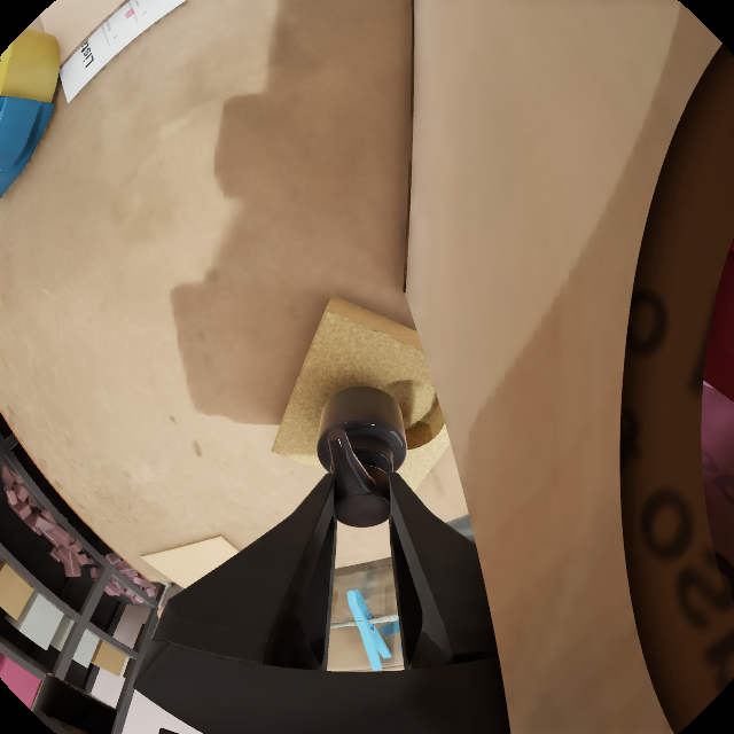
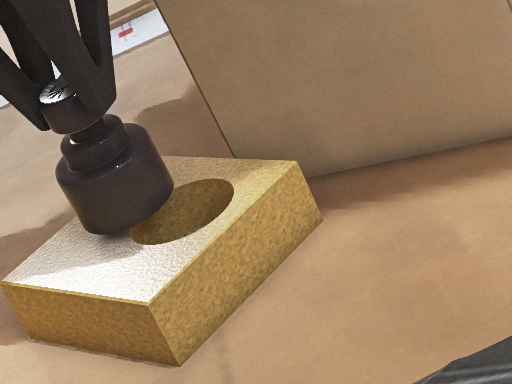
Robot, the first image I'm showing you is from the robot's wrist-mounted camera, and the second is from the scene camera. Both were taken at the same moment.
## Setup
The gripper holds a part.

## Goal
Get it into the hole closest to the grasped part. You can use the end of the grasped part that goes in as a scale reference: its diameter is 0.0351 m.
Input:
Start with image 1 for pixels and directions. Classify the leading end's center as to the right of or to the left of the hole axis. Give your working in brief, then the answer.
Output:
Leading end at [361, 420], hole at [404, 417]
Gap along the axis ≈ 6.4 mm
Pushed straight in, it lands at [361, 412]
Its miss has a component of 42.4 px to the left
Scale that way ≈ 2.2 px/mm
Offset = 42.4 / 2.2 = 19.3 mm
=> left
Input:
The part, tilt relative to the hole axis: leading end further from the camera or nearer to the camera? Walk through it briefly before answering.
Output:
If it were straight, the part would be seen about 34° from end-on
It's seen about 38° from end-on
Its rear end leans 38 - 34 = 4° further from the camera, so its leading end points nearer to the camera
=> nearer
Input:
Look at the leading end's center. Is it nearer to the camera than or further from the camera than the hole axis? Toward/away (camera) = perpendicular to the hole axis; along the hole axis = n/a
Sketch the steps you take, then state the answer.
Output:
Image 1: leading end at [361, 420], hole at [404, 417]
Image 2: leading end at [127, 202], hole at [181, 211]
Let g be the gap along the axis, d the offset away from image 1's camera, and s the offset to the right in image 1
s ≈ -19.3 mm
In image 1 it looks -2.1 mm out along the axis: 0.56 g + 0.82 d + 0.09 s = -2.1
In image 2 it looks 11.1 mm out along the axis: 0.91 g - 0.38 d - 0.18 s = 11.1
Solving: g = 6.4 mm, d = -4.8 mm
=> nearer
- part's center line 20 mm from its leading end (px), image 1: [361, 451]
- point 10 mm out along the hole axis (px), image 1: [407, 430]
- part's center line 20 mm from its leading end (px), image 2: [102, 156]
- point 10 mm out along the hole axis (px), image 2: [169, 187]
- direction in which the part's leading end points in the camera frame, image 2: [0.38, 0.78, 0.49]
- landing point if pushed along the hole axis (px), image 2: [135, 216]
